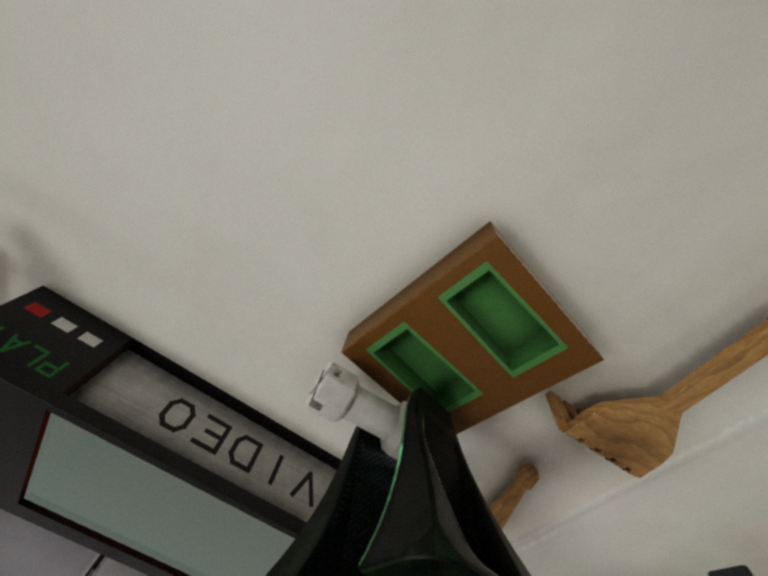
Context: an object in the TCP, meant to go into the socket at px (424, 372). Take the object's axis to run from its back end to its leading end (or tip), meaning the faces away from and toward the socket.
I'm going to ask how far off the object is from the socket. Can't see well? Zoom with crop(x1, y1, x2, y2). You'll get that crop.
crop(220, 160, 560, 500)
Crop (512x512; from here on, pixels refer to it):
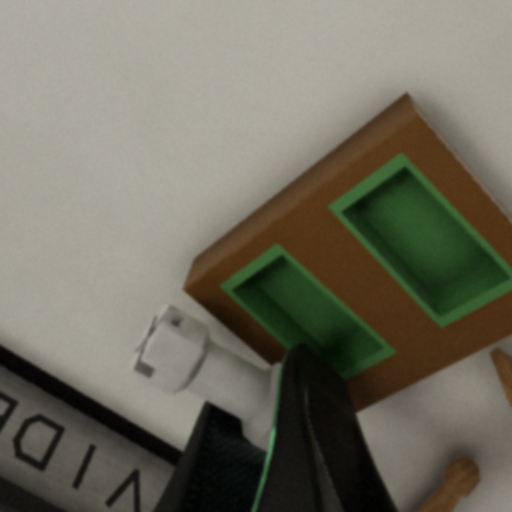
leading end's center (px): (225, 346)
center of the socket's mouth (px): (307, 320)
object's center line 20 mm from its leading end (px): (213, 402)
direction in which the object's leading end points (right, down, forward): [0.12, -0.48, 0.87]
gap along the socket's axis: 12.5 mm
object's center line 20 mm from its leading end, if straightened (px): (212, 402)
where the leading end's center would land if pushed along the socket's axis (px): (231, 317)

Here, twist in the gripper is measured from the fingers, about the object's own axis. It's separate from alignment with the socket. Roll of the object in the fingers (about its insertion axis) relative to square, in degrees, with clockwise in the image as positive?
-15°

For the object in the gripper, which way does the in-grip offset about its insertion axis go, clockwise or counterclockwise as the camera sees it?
counterclockwise

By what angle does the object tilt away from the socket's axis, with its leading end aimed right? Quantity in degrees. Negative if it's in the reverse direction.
-1

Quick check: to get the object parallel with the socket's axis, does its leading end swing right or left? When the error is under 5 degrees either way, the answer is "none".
none

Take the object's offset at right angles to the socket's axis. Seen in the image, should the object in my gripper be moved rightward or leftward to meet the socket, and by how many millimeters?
Rightward, 23.3 mm

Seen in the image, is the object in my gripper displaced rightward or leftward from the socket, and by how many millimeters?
Leftward, 23.3 mm

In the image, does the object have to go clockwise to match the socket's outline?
Yes.

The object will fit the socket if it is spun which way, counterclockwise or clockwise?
clockwise

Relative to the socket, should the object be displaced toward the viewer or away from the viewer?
Toward the viewer

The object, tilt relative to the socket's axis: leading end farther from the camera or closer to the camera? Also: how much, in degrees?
0 degrees
